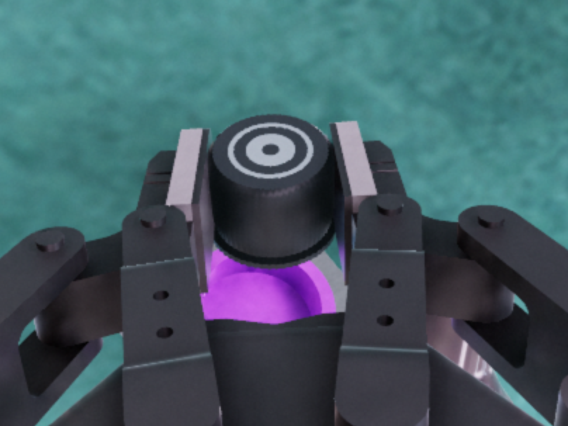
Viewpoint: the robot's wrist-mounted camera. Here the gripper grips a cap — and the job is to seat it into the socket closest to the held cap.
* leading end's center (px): [273, 219]
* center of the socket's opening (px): [263, 300]
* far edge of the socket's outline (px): [278, 255]
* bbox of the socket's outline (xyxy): [203, 251, 321, 354]
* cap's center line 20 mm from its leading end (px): [270, 156]
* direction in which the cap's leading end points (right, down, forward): [0.00, 0.76, 0.65]
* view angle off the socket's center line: 35°
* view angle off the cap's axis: 45°
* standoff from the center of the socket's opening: 35.5 mm
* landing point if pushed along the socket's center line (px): [247, 300]
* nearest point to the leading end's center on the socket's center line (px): [291, 220]
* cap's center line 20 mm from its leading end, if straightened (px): [291, 164]
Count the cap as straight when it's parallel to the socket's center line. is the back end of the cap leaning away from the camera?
yes
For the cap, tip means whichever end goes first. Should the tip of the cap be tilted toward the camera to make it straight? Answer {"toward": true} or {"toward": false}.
{"toward": false}
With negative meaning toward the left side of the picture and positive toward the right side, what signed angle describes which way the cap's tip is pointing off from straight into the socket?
+14°
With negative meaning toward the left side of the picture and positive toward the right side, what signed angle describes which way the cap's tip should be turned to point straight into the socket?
-14°
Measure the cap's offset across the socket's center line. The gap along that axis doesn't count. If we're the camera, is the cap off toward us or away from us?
toward us
